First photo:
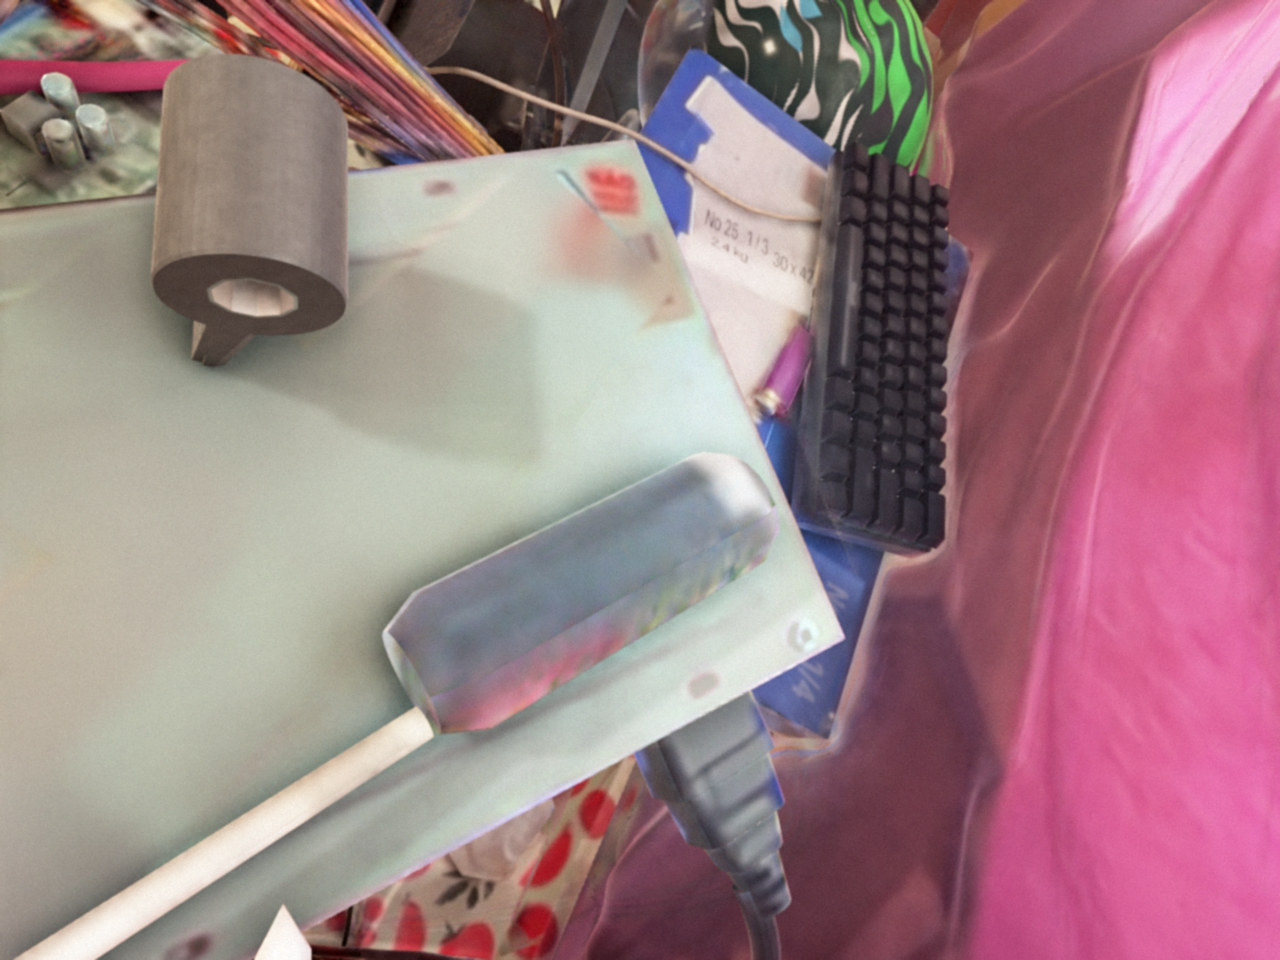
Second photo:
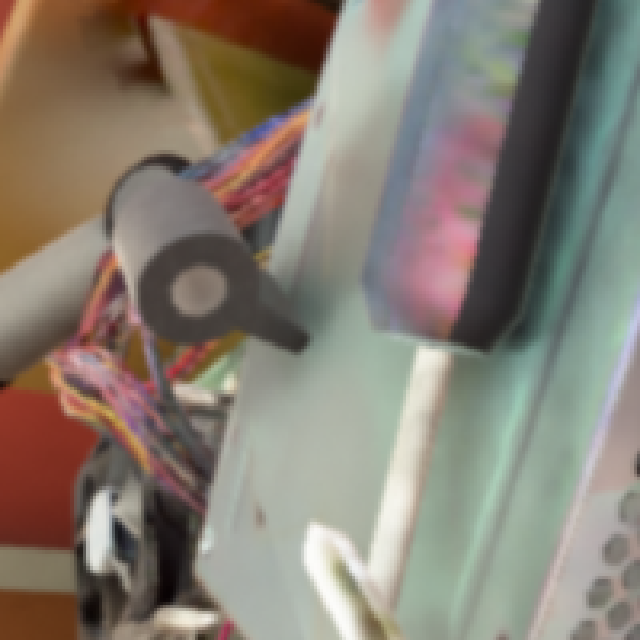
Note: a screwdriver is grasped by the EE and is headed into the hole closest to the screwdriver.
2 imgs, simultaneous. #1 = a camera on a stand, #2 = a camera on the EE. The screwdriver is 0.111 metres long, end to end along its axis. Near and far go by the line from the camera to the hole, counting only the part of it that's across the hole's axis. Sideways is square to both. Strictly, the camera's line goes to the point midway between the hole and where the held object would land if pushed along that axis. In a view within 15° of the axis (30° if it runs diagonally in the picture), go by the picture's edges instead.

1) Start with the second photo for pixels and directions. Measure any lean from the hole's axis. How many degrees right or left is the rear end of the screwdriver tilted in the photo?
2.0° right.
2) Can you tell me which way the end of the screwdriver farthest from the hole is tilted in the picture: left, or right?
Right
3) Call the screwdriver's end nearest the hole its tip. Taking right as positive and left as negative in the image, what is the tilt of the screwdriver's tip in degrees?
-2.0°
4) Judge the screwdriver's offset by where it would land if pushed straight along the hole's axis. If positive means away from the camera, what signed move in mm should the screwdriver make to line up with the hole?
+6.4 mm
